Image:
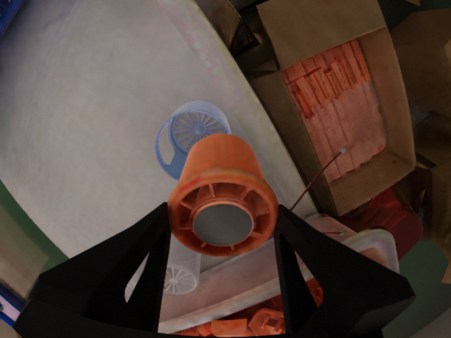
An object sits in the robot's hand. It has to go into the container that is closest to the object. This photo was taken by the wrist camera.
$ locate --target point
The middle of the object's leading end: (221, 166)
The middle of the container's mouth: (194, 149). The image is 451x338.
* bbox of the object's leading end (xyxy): [186, 133, 257, 194]
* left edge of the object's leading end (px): (186, 163)
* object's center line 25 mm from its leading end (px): (222, 186)
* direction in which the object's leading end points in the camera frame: [-0.02, -0.51, 0.86]
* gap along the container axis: 4.4 mm
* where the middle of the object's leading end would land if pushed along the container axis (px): (221, 163)

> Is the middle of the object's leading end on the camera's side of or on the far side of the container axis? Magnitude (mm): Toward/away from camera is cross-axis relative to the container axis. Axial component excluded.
9.1 mm to the far side

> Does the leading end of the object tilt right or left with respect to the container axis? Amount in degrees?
1° right

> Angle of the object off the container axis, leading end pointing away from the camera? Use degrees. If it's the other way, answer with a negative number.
-6

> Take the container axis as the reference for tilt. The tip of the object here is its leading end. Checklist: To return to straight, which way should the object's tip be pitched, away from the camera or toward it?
The tip should be pitched 6° away from the camera.
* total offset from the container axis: 22.0 mm
